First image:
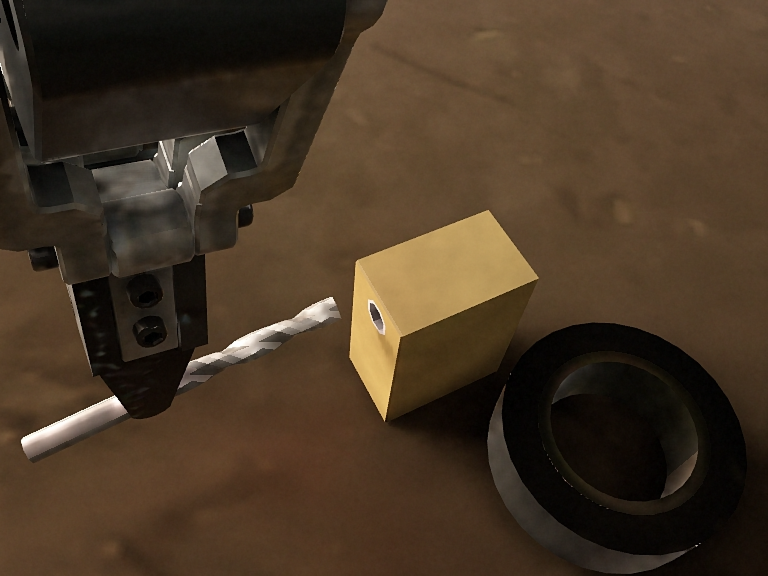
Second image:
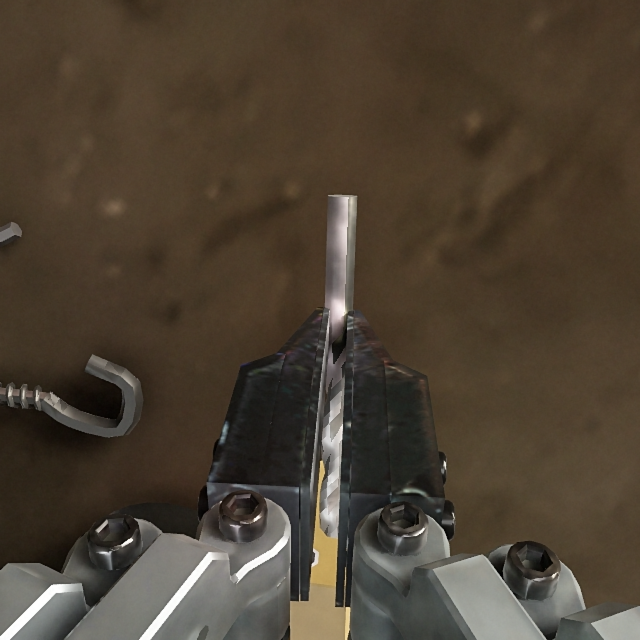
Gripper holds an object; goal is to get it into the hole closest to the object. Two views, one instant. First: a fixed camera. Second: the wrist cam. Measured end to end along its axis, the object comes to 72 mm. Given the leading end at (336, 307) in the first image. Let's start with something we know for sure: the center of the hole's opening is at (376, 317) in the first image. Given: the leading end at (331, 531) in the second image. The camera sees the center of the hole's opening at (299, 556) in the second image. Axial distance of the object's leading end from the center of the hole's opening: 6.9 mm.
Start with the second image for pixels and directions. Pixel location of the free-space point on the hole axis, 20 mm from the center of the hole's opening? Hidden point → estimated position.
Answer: (299, 479)
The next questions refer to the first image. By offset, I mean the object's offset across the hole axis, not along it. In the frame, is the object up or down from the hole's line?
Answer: It's up from the line in the frame.
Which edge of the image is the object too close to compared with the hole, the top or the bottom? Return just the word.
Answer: top
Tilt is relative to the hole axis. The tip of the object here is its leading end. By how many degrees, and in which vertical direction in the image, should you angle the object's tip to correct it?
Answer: 3° down
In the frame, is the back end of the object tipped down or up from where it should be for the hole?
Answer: down
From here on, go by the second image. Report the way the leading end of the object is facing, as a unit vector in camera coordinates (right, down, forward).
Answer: [-0.02, 0.97, 0.26]
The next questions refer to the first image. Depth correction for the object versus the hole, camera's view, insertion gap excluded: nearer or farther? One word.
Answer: nearer
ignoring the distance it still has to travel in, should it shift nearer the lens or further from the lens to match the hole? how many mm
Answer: nearer the lens, 4 mm
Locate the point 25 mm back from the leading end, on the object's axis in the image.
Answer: (235, 354)
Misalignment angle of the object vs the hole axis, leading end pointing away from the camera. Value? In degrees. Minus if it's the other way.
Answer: -5
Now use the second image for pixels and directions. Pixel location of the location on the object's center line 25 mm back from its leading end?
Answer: (334, 424)
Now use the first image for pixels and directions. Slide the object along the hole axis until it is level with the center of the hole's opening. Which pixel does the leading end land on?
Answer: (362, 297)
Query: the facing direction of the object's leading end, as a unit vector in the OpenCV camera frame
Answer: [0.88, -0.41, 0.23]
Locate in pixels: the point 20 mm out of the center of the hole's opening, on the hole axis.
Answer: (295, 350)
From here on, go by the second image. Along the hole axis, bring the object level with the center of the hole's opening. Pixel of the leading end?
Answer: (330, 557)
